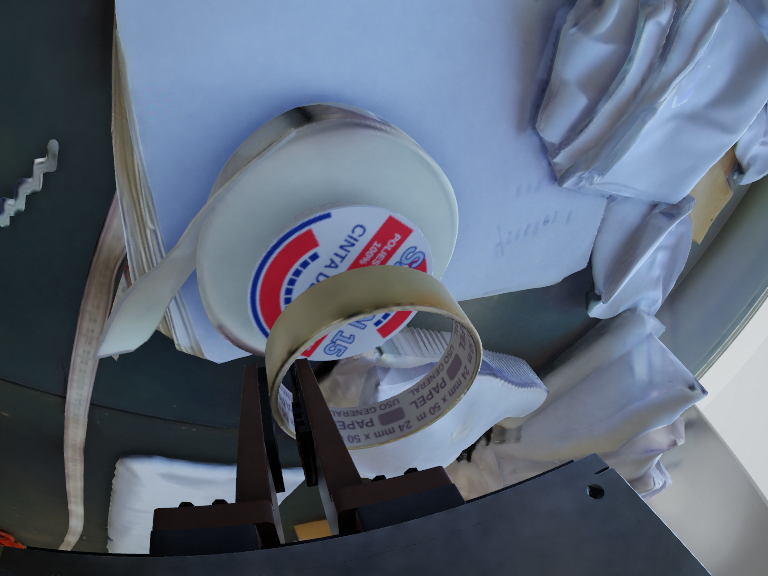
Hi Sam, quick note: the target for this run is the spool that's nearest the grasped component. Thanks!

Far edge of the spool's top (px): (370, 351)
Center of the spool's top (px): (345, 295)
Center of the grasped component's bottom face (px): (366, 349)
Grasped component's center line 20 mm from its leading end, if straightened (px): (384, 388)
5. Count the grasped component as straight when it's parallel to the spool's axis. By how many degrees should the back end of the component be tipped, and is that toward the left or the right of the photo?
3°, toward the right.
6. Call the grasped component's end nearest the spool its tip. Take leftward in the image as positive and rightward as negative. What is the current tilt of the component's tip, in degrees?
-3°
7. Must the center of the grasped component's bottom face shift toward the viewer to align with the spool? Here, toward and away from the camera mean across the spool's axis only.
Yes
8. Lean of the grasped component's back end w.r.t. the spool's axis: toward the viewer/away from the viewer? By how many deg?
Toward, 4°
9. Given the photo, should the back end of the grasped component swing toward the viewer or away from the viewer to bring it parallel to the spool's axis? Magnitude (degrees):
Away, 4°
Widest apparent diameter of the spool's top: 195 px
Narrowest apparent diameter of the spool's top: 146 px
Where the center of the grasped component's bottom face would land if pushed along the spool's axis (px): (351, 315)
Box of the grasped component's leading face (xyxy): [264, 264, 458, 411]
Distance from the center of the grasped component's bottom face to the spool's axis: 12 mm
